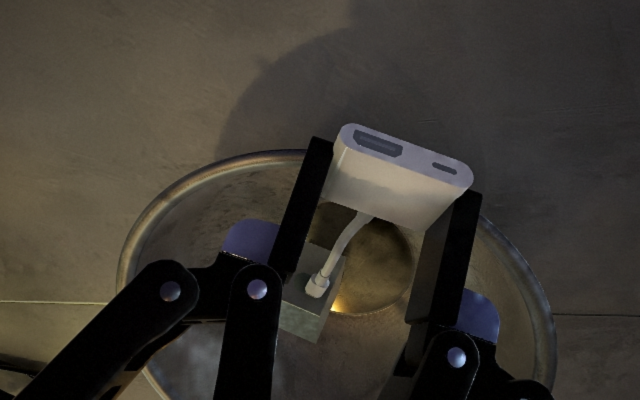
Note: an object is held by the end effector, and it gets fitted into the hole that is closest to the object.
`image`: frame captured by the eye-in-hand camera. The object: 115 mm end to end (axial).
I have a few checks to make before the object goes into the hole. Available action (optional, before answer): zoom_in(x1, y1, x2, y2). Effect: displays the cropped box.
zoom_in(270, 240, 370, 340)
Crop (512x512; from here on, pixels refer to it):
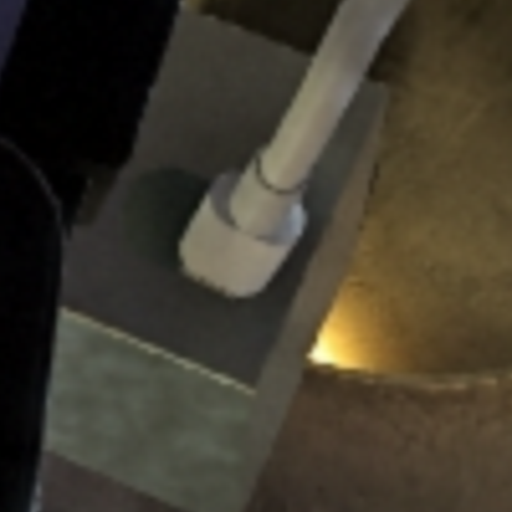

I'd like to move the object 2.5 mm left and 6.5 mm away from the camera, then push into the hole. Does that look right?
No. Tilt the object's rear end 11° left and 4° away from the camera, pivoting on its leading end. Then make that move, and push it straight in.
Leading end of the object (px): [209, 283]
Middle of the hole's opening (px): [186, 223]
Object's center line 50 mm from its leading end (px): [354, 70]
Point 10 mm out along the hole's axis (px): [189, 176]
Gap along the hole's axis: 1.8 mm
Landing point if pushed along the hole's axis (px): [208, 290]
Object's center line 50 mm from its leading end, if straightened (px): [233, 13]
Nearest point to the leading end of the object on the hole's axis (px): [187, 215]
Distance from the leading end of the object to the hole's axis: 7.0 mm
